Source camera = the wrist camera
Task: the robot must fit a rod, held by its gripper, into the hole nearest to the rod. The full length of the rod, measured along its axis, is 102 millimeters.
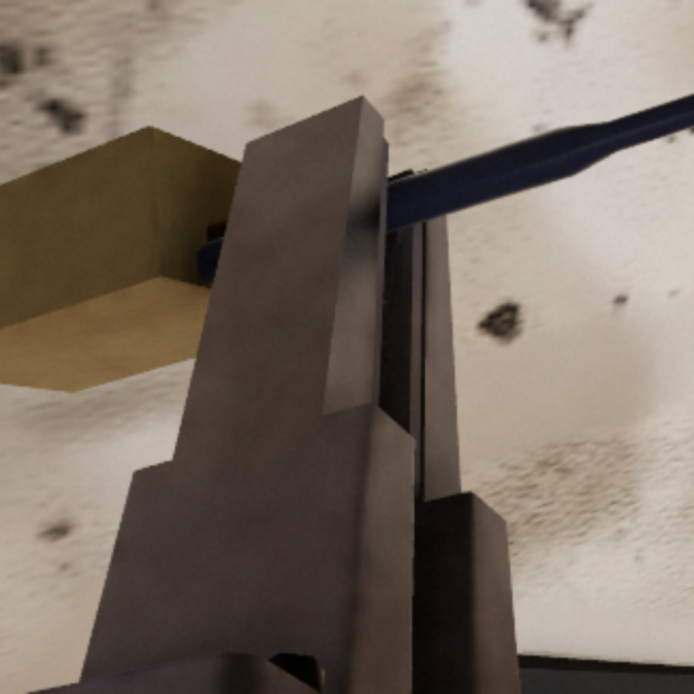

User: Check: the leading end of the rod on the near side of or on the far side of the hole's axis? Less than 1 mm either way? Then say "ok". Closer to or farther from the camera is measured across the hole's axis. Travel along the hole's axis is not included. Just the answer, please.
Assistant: Near side
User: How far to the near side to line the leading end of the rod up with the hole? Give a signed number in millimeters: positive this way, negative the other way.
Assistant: -5
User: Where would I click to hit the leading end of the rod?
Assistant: (209, 265)
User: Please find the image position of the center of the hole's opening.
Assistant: (222, 240)
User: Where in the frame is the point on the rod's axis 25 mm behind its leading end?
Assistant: (390, 207)
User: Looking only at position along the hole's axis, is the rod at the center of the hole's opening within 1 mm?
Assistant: Yes
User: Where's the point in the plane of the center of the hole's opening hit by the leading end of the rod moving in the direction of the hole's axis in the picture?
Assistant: (205, 266)
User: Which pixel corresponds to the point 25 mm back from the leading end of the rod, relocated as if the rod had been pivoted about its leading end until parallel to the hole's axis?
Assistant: (390, 206)
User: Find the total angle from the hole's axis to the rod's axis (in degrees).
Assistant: 0
